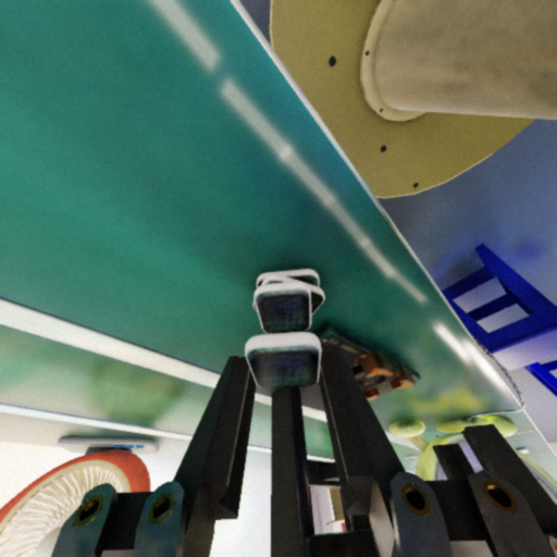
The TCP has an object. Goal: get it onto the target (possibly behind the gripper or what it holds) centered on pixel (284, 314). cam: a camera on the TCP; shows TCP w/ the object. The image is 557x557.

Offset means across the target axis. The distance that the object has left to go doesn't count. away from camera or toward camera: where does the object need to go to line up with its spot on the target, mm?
away from camera, 4.1 mm

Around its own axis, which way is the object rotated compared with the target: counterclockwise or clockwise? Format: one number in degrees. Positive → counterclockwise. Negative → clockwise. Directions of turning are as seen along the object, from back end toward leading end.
-1

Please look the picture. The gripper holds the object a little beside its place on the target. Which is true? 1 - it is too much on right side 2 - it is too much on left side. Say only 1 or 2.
2

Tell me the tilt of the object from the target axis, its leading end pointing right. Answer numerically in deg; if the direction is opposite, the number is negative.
0

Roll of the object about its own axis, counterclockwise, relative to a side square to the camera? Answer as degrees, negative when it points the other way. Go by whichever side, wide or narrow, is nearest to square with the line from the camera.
3

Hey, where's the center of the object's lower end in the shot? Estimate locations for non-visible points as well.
[284, 352]

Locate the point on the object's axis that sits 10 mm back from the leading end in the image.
[285, 369]

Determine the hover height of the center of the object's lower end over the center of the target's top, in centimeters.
3.06

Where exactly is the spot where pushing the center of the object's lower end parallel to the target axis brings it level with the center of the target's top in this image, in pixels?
[282, 310]

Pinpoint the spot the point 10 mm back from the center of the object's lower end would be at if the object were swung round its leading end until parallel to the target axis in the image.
[285, 369]

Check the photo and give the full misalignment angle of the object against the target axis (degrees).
1

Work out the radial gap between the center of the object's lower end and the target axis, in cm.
0.44
